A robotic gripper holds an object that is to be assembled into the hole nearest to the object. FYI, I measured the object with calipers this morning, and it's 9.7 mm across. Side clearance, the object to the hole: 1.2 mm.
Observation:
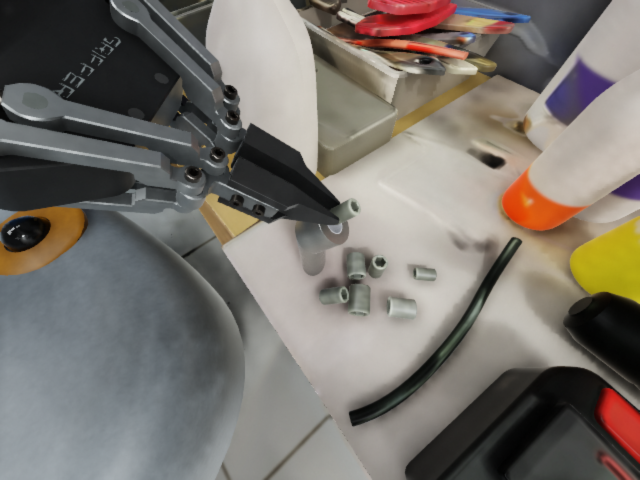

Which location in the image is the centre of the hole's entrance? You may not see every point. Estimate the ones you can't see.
[334, 223]
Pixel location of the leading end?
[333, 217]
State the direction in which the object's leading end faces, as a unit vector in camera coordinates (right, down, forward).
[-0.64, 0.29, 0.71]
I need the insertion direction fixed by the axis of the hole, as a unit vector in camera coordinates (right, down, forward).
[-0.67, 0.28, 0.68]
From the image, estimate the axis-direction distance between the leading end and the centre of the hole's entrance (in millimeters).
4.6 mm
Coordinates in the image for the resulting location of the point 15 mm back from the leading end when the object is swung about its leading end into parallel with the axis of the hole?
[353, 207]
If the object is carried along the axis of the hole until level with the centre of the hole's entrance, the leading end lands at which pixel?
[328, 220]
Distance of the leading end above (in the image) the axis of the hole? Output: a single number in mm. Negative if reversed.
+3.4
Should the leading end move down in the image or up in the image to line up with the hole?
Down
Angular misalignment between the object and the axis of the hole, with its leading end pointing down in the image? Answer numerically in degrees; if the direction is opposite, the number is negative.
+1
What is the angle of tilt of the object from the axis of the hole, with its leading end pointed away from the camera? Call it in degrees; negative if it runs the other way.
+2
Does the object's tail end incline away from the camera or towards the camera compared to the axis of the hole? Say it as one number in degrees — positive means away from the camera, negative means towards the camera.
-2
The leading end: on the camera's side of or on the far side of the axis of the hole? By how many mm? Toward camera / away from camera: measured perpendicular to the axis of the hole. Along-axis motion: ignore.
Camera's side, 4.3 mm
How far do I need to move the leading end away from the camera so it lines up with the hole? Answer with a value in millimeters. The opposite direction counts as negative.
+4.3
